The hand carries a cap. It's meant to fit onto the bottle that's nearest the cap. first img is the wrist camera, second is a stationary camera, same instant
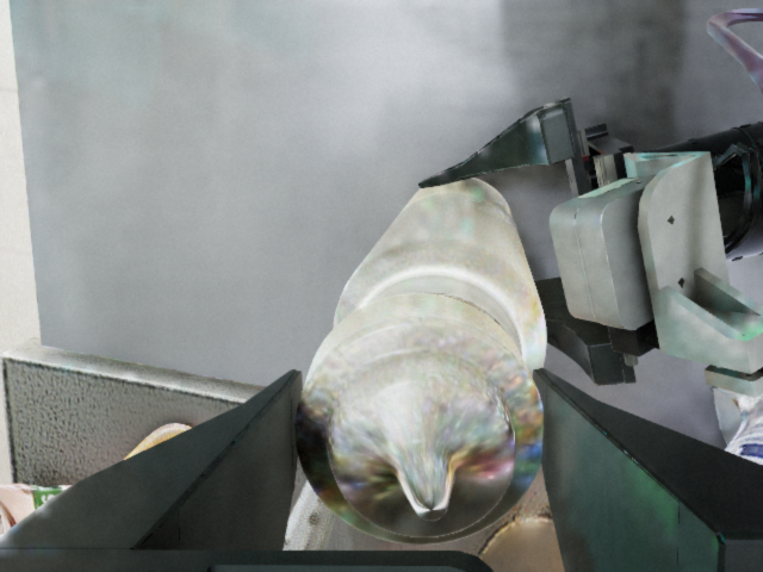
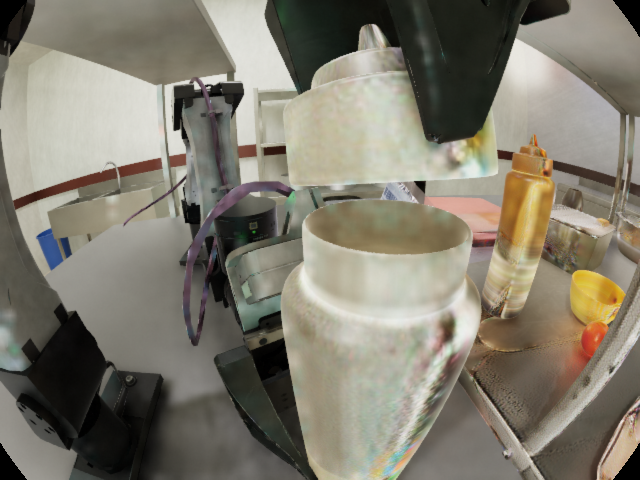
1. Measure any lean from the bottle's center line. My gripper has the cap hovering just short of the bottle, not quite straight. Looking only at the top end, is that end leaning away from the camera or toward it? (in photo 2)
Away from the camera.
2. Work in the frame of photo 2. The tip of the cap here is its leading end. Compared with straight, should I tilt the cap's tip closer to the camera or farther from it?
Farther from the camera.
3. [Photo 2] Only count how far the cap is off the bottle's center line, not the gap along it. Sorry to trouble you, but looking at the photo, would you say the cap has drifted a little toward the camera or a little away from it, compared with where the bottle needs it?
toward
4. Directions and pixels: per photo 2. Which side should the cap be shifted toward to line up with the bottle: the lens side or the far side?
the far side
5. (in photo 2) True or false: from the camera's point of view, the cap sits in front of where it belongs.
True
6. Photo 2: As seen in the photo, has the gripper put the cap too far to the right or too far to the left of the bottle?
It has put it too far to the right.
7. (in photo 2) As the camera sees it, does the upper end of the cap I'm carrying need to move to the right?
Yes
